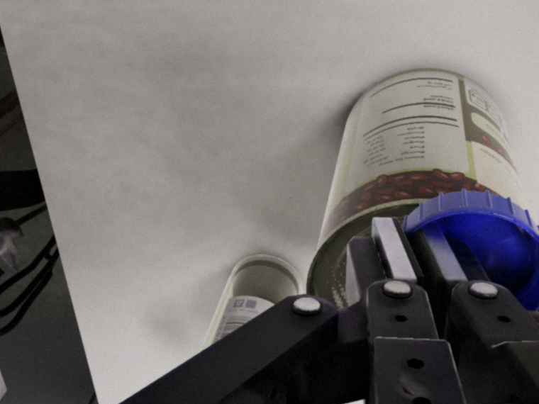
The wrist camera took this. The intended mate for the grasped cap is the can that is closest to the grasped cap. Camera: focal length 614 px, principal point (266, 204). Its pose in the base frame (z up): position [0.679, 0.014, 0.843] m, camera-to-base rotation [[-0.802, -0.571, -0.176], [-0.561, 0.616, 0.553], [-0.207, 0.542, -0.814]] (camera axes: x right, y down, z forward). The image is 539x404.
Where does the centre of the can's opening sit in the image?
(422, 302)

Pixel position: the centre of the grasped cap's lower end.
(466, 250)

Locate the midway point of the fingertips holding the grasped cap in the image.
(399, 255)

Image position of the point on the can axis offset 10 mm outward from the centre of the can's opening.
(422, 324)

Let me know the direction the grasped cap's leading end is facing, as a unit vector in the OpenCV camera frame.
[0.22, -0.51, 0.83]

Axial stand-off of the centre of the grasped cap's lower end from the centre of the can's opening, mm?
12.4 mm

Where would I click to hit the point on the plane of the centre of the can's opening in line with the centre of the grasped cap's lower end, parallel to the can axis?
(463, 224)

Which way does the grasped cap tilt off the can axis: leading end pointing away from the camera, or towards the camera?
away

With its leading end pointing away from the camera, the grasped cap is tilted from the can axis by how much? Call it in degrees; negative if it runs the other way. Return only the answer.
2

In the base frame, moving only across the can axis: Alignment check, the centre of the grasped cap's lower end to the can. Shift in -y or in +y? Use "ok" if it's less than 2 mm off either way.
+y

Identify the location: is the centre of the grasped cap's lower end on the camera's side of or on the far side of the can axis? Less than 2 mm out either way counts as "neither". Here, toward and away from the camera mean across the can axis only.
camera's side

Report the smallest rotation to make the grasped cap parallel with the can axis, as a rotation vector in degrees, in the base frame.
[-1, -2, 0]

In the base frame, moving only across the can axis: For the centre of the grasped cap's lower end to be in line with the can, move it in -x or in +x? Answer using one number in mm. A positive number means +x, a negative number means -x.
-12.2

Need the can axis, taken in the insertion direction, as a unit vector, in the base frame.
[0.00, 0.00, -1.00]

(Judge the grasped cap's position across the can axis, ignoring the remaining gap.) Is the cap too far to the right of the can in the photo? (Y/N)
Y

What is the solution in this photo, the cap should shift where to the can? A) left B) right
A

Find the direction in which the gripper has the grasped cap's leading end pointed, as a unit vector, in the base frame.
[-0.03, 0.02, -1.00]
